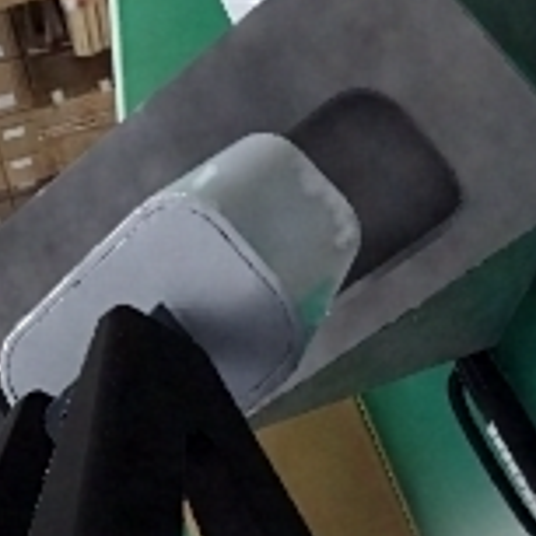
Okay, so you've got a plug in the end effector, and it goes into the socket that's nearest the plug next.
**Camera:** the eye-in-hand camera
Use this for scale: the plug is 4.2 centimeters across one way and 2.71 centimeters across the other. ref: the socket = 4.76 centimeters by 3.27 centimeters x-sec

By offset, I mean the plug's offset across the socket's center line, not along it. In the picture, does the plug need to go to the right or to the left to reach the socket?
It needs to go to the right.

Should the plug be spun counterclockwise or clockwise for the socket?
Clockwise

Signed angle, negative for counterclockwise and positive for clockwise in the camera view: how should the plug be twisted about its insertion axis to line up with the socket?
5°

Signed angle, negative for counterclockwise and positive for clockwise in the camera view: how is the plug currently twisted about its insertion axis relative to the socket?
-5°

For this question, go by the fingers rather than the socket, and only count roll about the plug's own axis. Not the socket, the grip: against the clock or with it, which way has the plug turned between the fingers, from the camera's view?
against

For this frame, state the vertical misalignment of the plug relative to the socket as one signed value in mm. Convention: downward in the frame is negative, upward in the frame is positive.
-1.8 mm
